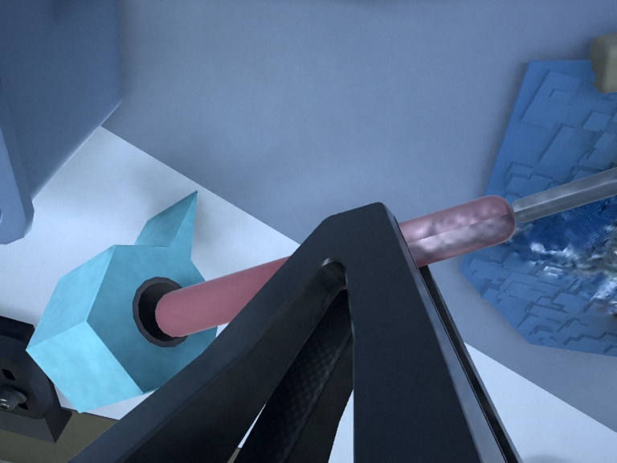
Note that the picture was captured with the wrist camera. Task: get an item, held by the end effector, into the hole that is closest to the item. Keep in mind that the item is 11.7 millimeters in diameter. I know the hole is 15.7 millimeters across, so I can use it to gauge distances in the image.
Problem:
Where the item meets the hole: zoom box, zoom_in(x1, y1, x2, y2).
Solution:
zoom_in(110, 240, 270, 400)
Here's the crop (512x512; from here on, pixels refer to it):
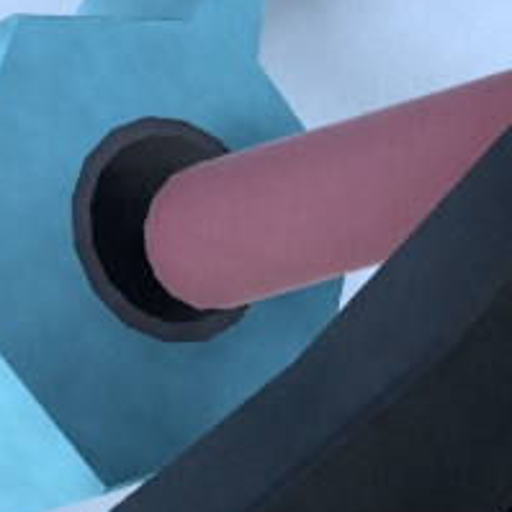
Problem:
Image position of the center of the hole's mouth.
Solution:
(176, 226)
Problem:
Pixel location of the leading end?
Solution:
(190, 242)
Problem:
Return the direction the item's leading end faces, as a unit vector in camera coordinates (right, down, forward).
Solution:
[-0.82, 0.30, 0.48]
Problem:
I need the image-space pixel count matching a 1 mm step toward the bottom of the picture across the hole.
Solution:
12.2
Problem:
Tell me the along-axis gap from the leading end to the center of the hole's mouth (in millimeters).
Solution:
1.4
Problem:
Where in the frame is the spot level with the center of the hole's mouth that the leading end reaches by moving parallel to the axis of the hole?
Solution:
(179, 247)
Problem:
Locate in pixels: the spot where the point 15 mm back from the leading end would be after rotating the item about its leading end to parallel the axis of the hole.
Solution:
(316, 189)
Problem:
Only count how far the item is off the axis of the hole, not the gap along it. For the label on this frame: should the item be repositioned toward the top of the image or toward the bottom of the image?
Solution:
Top
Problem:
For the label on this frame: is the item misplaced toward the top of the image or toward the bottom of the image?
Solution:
Bottom
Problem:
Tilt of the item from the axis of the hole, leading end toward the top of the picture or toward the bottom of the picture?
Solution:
up
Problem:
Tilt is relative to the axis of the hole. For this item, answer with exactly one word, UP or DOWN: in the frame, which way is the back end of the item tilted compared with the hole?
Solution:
DOWN
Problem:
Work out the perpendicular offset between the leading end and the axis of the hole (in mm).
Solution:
1.7
